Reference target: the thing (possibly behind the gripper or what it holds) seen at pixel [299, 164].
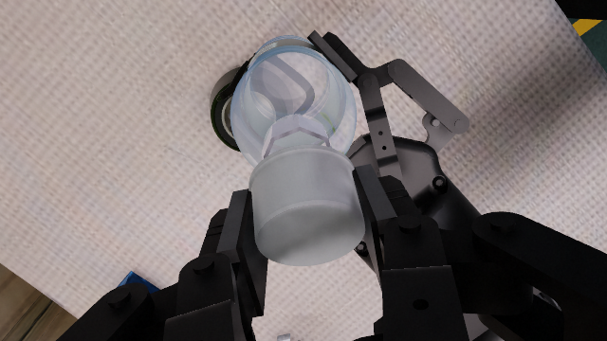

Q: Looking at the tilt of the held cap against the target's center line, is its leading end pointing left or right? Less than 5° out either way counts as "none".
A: none

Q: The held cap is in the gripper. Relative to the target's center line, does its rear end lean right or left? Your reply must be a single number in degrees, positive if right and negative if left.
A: 2

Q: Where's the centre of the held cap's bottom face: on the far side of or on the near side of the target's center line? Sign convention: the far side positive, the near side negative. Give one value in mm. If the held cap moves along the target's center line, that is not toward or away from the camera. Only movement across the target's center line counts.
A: 0.5

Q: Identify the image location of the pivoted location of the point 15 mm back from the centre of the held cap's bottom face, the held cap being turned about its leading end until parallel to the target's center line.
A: (304, 202)

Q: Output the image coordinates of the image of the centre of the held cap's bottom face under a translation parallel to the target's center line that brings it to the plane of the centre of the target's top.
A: (300, 165)

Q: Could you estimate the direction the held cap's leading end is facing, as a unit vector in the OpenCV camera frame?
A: [-0.12, -0.73, 0.67]

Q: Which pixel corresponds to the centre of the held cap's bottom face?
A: (302, 182)

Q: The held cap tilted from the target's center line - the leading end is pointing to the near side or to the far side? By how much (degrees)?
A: 27° to the near side
